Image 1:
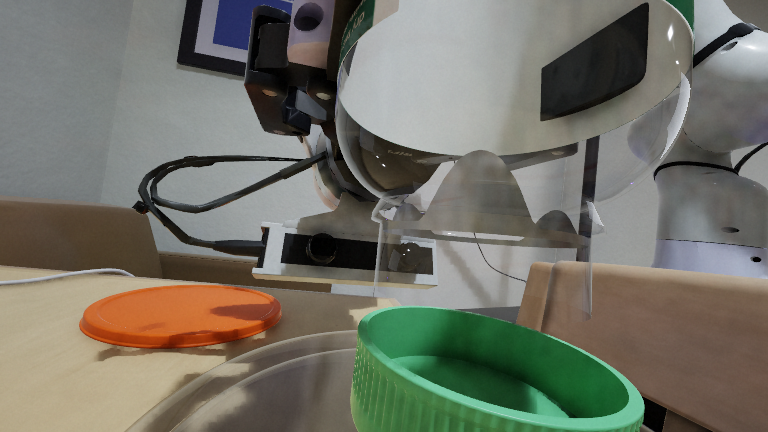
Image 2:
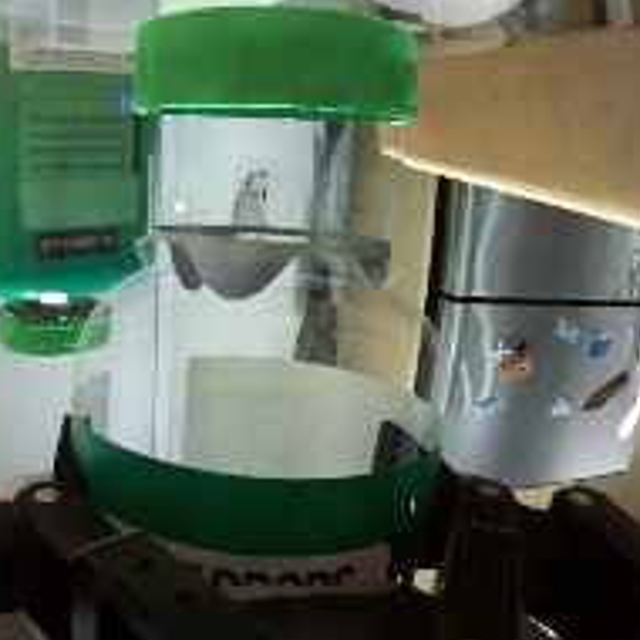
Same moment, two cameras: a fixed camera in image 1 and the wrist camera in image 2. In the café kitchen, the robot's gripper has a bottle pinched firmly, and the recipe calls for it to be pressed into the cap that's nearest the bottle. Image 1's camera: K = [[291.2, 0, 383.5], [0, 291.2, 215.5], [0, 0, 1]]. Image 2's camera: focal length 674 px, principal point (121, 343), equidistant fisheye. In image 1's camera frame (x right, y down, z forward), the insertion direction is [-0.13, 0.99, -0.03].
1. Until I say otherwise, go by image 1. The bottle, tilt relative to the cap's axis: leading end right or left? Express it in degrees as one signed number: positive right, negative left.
+3
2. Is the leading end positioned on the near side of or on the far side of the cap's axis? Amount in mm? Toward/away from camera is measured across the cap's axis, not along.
Far side, 3 mm
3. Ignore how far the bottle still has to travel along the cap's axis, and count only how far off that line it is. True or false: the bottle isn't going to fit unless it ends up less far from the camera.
True
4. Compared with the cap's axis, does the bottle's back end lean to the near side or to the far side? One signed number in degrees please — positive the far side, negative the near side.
+3
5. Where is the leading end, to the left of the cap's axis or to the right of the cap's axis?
Left
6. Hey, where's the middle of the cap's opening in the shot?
(479, 344)
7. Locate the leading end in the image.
(471, 295)
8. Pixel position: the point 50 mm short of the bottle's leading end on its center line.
(482, 111)
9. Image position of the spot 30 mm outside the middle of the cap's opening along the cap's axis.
(494, 221)
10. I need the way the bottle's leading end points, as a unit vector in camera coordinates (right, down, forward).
[-0.10, 0.99, -0.10]
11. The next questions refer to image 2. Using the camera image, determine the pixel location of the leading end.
(274, 161)
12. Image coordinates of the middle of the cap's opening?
(274, 111)
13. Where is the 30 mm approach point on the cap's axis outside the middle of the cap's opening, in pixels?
(269, 252)
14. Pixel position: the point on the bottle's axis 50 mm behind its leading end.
(259, 399)
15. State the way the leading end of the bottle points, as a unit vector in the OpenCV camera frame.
[0.02, -0.97, -0.23]
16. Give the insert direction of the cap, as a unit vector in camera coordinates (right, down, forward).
[0.01, -0.95, -0.30]
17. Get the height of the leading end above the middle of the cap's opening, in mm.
10 mm
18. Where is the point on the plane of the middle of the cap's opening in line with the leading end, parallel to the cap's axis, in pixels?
(275, 110)
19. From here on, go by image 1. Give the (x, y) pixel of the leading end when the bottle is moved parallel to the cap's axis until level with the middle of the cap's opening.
(466, 336)
